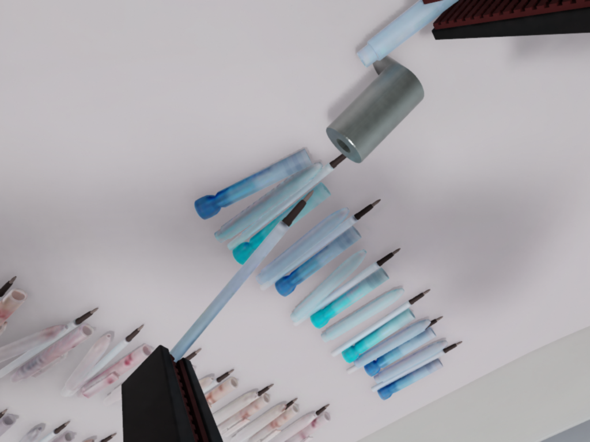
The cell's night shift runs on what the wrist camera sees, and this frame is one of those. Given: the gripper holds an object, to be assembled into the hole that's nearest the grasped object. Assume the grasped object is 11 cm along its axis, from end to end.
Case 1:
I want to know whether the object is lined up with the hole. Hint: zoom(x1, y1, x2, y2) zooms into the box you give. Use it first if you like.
zoom(260, 120, 420, 280)
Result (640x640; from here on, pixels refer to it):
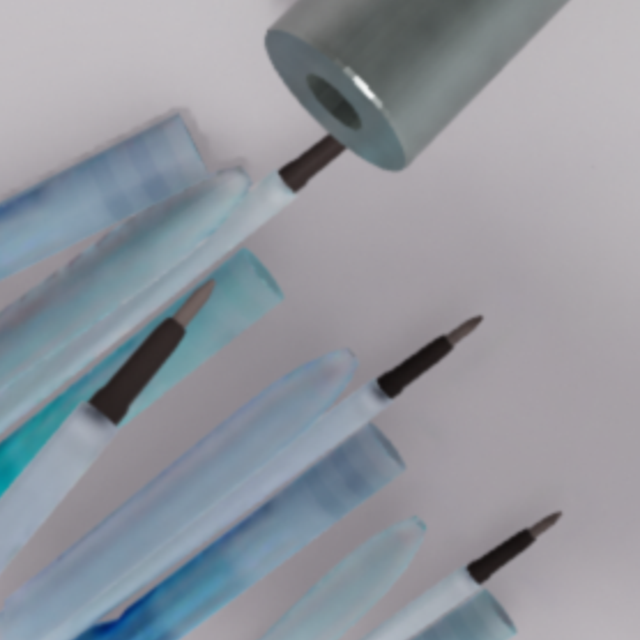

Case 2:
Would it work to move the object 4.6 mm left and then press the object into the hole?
No. Tilt the object's tail end 4° left and 6° farther from the camera, pivoting on its leading end. Then make that move, and guide it straight in.

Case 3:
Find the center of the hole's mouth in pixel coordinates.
(333, 102)

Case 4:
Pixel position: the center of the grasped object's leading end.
(214, 279)

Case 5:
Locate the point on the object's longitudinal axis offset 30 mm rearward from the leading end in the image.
(50, 476)

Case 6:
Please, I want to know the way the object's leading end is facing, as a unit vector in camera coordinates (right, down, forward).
[0.63, -0.76, 0.16]

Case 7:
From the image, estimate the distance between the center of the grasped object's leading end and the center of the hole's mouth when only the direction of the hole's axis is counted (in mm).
25.1 mm

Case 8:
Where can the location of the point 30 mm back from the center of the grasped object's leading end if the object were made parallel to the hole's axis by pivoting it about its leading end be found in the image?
(34, 463)

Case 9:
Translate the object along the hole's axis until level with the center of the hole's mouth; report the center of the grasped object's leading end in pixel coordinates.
(362, 128)
